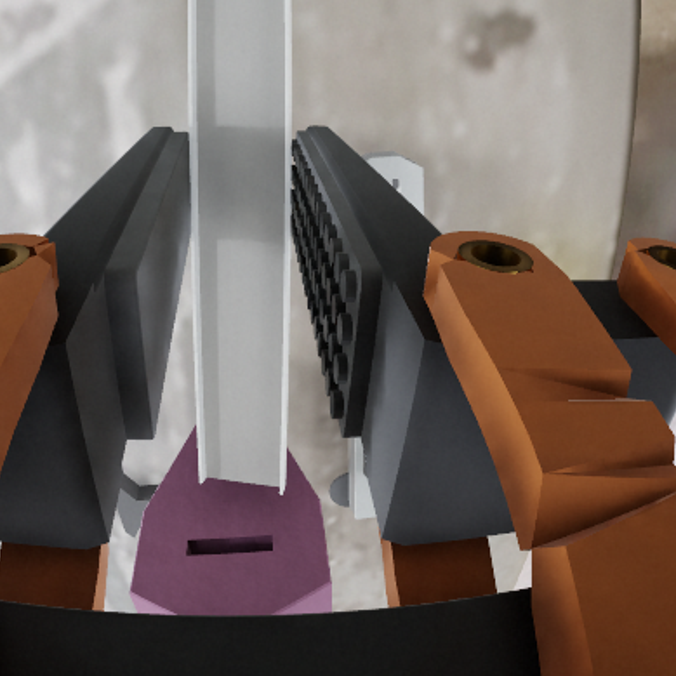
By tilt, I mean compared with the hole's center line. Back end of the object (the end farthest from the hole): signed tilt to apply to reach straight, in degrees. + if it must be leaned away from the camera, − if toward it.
-10°
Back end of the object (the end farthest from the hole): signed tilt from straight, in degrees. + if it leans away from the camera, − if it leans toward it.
10°
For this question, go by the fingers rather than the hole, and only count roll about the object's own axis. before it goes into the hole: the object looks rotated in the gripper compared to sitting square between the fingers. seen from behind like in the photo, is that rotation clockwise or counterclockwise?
clockwise
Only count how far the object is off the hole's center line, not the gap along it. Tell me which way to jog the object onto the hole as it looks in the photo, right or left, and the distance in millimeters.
Left, 5.5 millimeters
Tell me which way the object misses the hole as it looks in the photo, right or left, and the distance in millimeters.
Right, 5.5 millimeters
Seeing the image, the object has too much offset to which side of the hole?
The right
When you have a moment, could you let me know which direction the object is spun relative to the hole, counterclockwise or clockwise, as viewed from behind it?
Clockwise
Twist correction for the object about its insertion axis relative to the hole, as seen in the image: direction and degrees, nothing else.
counterclockwise 14°
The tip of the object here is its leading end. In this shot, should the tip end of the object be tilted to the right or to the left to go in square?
It should be tilted to the right.
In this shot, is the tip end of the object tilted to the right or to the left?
It's tilted to the left.
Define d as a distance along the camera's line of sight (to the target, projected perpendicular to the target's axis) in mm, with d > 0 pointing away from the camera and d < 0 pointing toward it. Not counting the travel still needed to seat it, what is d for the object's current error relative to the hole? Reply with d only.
4.5
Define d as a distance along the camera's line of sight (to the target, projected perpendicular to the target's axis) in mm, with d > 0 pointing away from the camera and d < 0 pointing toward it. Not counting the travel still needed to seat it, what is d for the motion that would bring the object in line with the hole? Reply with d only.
-4.5
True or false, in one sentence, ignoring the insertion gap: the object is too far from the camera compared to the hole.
True, it is too far from the camera.
